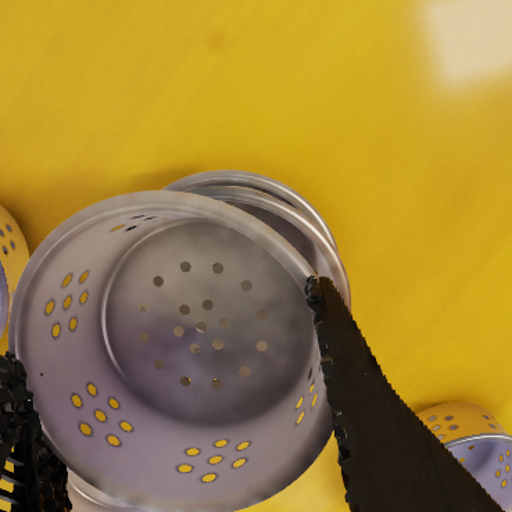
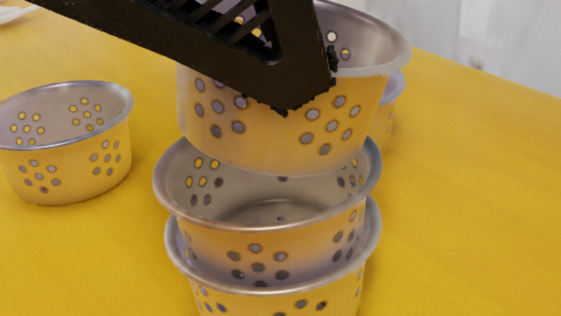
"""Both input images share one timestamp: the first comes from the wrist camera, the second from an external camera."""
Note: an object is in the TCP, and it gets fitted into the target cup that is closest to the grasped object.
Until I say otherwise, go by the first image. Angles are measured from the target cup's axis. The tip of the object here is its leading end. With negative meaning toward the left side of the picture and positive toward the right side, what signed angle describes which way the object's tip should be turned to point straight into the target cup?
-8.3°
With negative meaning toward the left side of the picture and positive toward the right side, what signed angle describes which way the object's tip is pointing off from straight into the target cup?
+8.3°
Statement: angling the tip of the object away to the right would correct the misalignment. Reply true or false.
false
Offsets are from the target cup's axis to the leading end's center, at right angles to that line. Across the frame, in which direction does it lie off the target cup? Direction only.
left
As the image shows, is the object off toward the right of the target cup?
No
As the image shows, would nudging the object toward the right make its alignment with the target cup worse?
No
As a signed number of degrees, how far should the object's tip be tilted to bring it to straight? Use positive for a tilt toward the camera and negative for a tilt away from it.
+10.5°
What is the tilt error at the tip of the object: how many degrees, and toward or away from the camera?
10.5° away from the camera
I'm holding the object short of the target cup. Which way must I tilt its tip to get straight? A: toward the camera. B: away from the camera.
A
